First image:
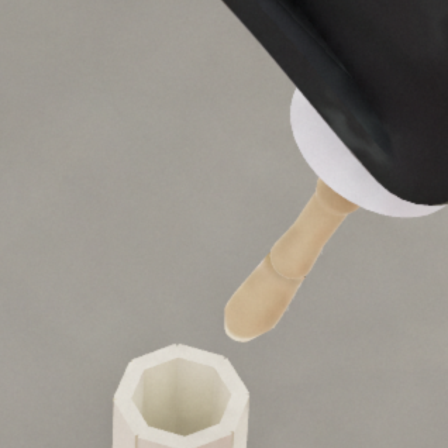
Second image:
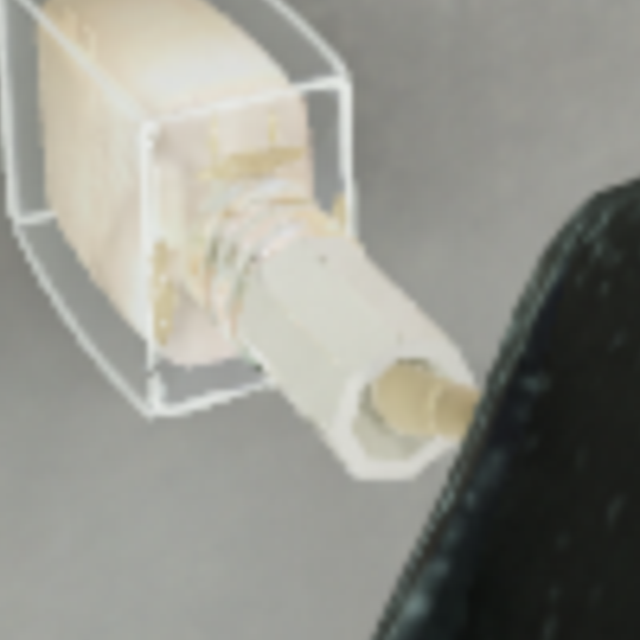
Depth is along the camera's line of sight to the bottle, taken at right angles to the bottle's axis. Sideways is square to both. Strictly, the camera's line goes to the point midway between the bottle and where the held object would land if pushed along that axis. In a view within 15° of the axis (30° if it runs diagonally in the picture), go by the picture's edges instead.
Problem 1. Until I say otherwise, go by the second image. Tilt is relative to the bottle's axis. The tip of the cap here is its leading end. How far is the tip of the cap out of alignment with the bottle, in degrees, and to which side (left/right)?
14 degrees, left
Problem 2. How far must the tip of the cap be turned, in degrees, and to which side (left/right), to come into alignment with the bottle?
14 degrees, right
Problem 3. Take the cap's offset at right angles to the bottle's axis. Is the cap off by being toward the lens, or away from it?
Toward the lens, 5.9 mm.
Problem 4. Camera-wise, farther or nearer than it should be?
Nearer
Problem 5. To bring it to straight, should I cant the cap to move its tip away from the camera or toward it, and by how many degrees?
Tip toward the camera, 17°
